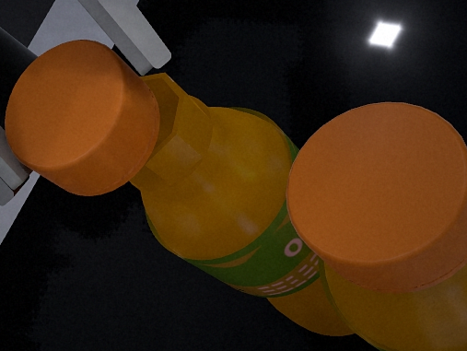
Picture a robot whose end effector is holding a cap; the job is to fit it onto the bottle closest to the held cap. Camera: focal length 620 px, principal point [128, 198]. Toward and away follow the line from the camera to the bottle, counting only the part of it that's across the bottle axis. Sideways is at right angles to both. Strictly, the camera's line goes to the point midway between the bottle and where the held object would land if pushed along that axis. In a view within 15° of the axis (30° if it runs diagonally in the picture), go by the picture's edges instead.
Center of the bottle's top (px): [137, 119]
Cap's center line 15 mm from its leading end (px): [66, 107]
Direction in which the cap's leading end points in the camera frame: [0.46, 0.30, 0.84]
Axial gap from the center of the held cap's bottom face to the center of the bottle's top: 5.5 mm
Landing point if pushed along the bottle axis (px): [113, 143]
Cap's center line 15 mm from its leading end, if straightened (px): [59, 103]
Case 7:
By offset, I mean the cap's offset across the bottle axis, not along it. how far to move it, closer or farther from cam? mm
closer, 1.8 mm
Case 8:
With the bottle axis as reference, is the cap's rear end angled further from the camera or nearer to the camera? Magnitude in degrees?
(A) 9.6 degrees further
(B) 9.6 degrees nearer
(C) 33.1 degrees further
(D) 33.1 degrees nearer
B
